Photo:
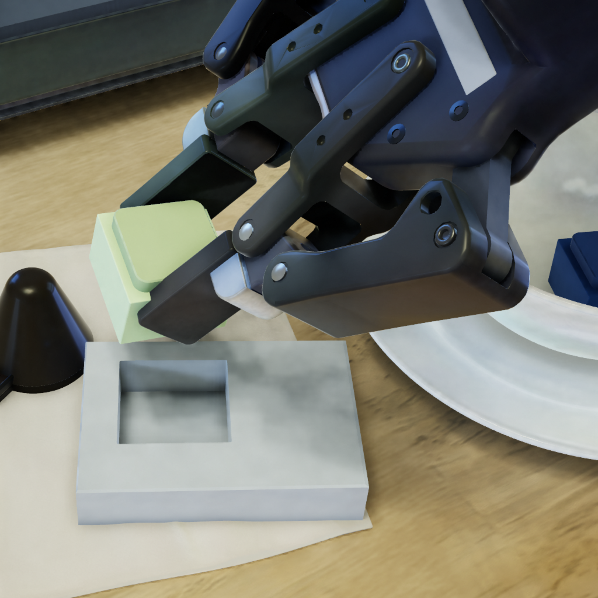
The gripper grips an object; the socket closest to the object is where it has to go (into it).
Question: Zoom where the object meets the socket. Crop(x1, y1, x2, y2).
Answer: crop(0, 220, 320, 540)
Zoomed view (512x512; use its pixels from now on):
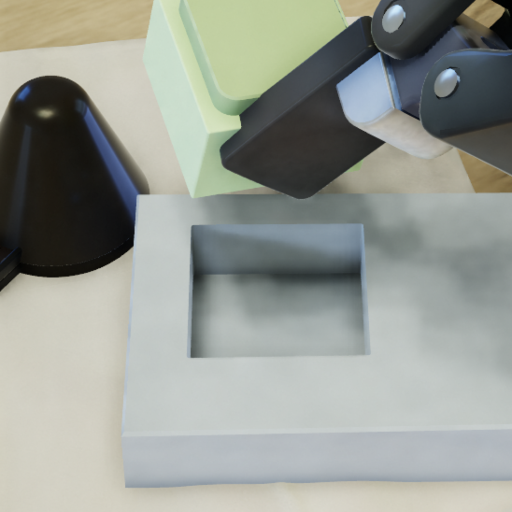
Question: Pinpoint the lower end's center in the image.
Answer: [250, 114]
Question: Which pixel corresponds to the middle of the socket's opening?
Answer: [278, 288]
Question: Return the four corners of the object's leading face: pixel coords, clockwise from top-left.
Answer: [141, 58], [305, 36], [360, 170], [191, 199]
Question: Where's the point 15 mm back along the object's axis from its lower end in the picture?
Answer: [264, 62]
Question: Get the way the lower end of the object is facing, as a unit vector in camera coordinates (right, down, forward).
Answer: [-0.25, 0.60, 0.76]
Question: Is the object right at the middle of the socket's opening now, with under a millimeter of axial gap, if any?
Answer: No
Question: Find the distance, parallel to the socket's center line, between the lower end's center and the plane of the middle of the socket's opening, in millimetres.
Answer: 32 mm
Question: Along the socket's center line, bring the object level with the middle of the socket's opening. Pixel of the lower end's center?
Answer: [251, 236]
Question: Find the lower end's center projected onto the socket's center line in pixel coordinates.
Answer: [279, 166]
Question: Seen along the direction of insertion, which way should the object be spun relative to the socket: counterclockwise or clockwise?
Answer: It should be spun clockwise.
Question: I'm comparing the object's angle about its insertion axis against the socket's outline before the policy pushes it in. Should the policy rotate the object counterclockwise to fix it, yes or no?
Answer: No.
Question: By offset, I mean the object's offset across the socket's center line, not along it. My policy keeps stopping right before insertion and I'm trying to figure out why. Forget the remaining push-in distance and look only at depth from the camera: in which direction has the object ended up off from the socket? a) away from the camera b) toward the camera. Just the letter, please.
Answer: a
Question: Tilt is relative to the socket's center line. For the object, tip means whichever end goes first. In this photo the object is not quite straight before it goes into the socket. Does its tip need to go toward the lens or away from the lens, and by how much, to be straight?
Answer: Toward the lens, 9°
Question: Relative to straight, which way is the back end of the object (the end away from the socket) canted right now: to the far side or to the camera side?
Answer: Camera side
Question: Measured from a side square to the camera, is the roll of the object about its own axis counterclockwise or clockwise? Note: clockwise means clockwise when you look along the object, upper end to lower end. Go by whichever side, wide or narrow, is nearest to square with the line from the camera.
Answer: Counterclockwise
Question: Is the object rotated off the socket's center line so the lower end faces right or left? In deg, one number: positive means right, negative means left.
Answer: -10
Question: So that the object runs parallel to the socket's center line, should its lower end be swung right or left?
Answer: Right
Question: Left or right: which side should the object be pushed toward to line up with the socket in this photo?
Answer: right
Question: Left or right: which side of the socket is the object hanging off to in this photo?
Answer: left
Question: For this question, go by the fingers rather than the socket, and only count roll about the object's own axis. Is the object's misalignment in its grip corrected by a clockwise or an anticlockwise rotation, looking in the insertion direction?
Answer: Clockwise
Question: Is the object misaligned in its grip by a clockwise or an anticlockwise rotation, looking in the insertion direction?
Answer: Anticlockwise
